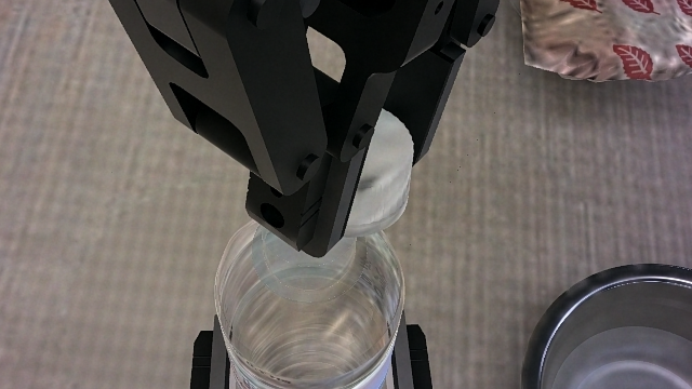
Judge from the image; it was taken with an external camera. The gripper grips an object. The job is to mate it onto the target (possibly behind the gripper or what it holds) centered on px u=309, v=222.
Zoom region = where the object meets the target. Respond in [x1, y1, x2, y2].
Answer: [190, 60, 470, 340]
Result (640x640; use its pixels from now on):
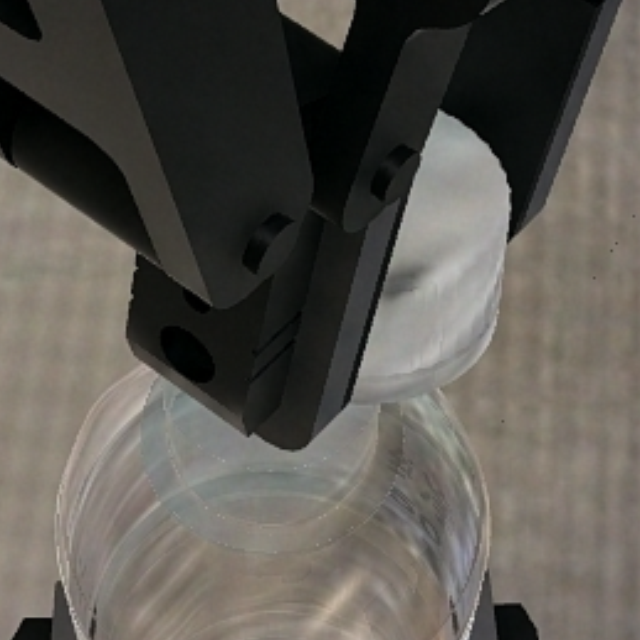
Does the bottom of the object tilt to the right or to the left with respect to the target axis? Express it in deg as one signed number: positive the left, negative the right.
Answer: +1
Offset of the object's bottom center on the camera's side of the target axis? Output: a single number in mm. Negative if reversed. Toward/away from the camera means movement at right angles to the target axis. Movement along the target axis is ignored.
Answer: -0.5
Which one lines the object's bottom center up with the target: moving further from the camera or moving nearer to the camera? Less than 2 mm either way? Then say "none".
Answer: none
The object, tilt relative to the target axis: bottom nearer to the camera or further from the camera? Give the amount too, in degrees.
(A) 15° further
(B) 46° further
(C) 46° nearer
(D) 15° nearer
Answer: D
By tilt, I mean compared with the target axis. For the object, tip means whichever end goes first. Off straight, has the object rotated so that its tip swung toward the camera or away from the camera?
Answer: Toward the camera
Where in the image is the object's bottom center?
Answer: (352,295)
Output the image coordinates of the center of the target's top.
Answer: (271,370)
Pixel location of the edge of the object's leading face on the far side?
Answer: (354,195)
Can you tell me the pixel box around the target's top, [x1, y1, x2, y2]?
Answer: [159, 273, 382, 473]
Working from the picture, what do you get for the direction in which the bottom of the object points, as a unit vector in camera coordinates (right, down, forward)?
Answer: [-0.05, 0.69, 0.72]
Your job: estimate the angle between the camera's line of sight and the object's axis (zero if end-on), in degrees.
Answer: 44
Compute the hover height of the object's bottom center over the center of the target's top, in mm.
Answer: 17.2
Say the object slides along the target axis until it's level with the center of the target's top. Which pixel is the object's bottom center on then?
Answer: (347,369)
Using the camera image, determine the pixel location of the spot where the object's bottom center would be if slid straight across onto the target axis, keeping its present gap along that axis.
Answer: (272,296)
